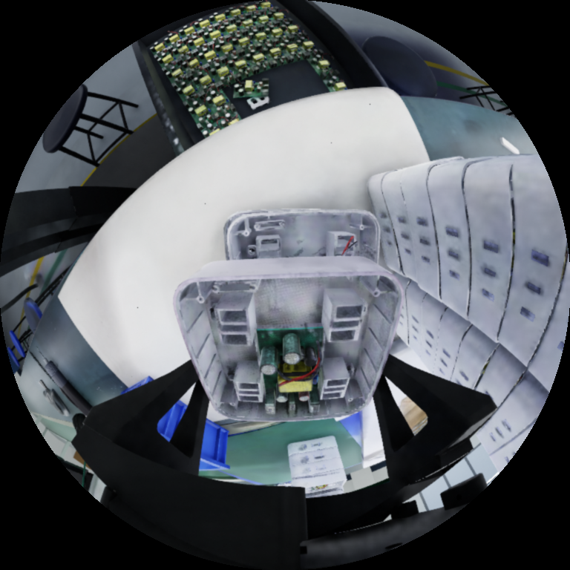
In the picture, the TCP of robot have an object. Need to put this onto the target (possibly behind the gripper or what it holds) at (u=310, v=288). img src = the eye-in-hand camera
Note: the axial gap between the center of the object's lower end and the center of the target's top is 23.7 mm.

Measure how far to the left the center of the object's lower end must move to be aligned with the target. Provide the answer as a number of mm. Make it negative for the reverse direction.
-21.2
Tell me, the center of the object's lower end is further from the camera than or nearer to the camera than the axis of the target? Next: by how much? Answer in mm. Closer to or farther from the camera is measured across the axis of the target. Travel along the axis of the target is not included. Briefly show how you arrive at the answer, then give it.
Leading end at [289, 341], target at [310, 288]
Gap along the axis ≈ 23.7 mm
Pushed straight on, it lands at [285, 318]
Its miss has a component of 21.3 px further from the camera
Scale that way ≈ 1.38 px/mm
Offset = 21.3 / 1.38 = 15.4 mm
So: further, 15.4 mm
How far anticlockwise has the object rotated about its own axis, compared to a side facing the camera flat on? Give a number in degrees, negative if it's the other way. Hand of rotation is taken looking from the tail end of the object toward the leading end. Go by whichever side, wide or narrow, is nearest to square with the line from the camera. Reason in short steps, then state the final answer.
Across its leading end, its midline runs from [209, 340] to [369, 335]
Square to the camera, that would run from [209, 341] to [369, 334]
So it's rolled about 1° clockwise
So: -1
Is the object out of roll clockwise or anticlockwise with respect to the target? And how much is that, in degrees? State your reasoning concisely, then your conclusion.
Across its leading end, its midline runs from [209, 340] to [369, 335]
Matched to the target, that would run from [210, 342] to [369, 333]
So it's rolled about 1° clockwise
So: clockwise, 1°
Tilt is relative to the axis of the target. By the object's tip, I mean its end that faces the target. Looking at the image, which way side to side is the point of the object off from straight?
Right
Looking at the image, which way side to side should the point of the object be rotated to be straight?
Left
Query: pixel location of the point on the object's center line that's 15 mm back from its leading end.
[290, 359]
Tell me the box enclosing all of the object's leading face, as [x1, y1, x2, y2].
[191, 255, 382, 390]
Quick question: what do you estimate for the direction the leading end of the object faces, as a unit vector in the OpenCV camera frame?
[-0.01, -0.37, 0.93]
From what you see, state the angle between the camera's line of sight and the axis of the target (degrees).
26°
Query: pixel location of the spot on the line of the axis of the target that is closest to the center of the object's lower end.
[320, 305]
